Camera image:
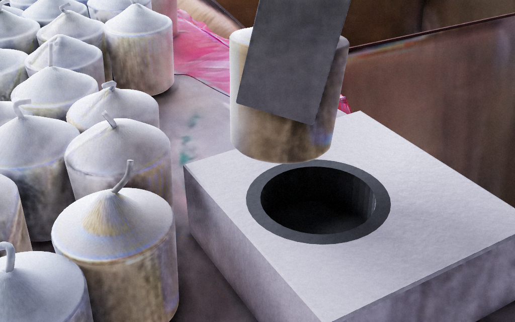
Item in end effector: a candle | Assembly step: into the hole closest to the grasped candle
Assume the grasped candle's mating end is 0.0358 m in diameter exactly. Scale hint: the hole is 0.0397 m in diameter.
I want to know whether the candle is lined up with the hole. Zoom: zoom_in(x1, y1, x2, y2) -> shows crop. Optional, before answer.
zoom_in(170, 30, 460, 320)
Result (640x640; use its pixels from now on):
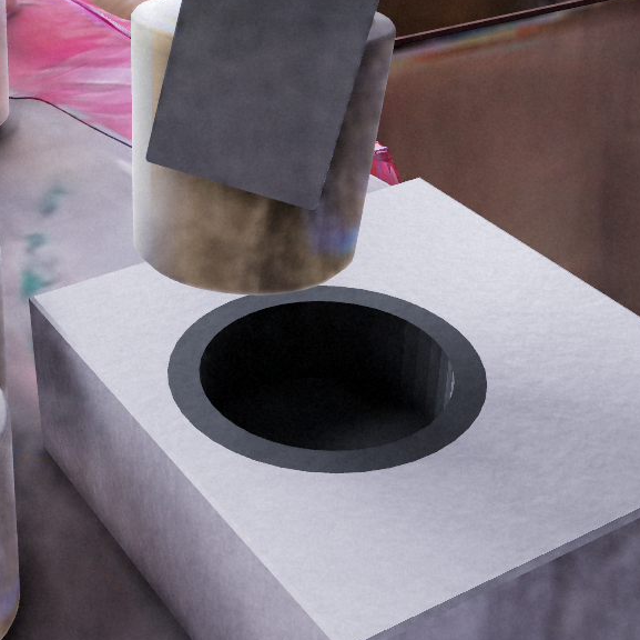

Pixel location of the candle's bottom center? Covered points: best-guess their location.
(242, 256)

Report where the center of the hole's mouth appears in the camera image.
(325, 369)

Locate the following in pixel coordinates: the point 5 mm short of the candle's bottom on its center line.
(244, 226)

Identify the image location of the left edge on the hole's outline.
(199, 366)

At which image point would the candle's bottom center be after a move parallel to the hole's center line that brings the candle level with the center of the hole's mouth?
(242, 343)

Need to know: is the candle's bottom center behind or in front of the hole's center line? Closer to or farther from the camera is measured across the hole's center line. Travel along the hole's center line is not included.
Behind

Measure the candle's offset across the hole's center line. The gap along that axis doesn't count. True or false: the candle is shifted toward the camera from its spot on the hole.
False

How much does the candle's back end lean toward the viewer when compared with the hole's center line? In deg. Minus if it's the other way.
-9

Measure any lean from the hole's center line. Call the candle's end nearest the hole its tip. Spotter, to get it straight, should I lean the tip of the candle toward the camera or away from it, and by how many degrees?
Away from the camera, 9°

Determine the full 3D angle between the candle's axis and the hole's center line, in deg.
10 deg
